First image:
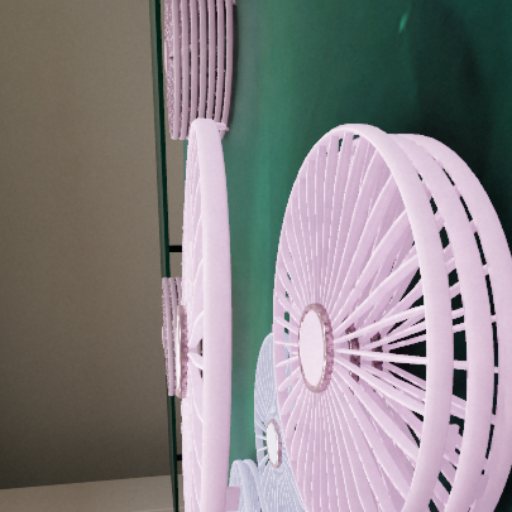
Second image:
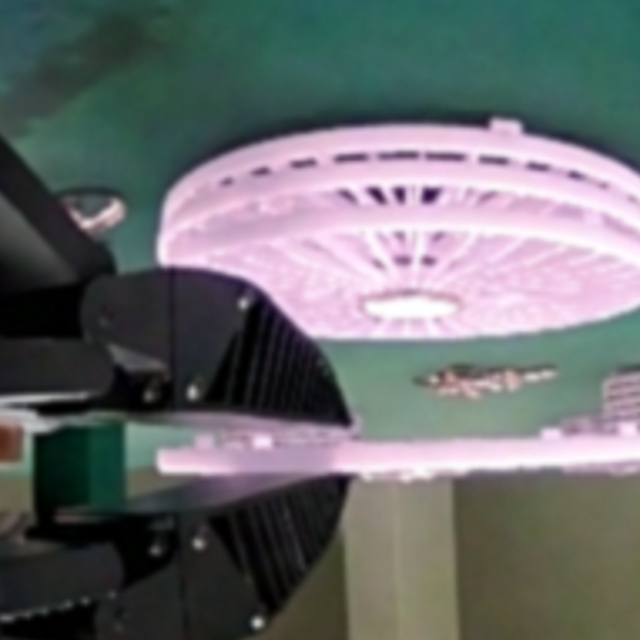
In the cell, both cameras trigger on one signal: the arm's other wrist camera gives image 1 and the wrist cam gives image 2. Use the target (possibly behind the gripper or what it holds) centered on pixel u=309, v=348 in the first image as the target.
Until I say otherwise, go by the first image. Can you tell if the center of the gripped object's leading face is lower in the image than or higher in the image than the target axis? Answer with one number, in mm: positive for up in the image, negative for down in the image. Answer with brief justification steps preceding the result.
Leading end at (213, 352), target at (309, 348)
Gap along the axis ≈ 34.0 mm
Pushed straight on, it lands at (309, 347)
Its miss has a component of 1.2 px up in the image
Scale that way ≈ 2.85 px/mm
Offset = 1.2 / 2.85 = 0.4 mm
Answer: 0.4

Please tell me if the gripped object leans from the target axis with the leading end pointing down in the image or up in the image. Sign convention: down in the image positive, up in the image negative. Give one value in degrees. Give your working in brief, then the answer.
Leading end at (213, 352)
10 mm back along its center line: (183, 351)
If it were straight, that would be at (183, 353)
The difference has a component of 1.6 px up in the image
At about 2.96 px/mm, that's 1.6 / 2.96 = 0.5 mm
Its back end leans asin(0.5 / 10) = 3° that way, so its leading end points down in the image
Answer: 3

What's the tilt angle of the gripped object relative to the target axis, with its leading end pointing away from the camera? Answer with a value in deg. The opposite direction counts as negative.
-1
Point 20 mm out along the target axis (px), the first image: (253, 351)
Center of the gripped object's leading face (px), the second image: (411, 431)
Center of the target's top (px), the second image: (410, 311)
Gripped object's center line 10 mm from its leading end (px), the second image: (412, 467)
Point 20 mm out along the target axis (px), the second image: (411, 381)
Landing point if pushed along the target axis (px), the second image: (410, 311)

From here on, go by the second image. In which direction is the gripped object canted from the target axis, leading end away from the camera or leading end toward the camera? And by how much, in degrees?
Toward, 3°

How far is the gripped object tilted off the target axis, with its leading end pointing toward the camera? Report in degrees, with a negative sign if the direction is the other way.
3
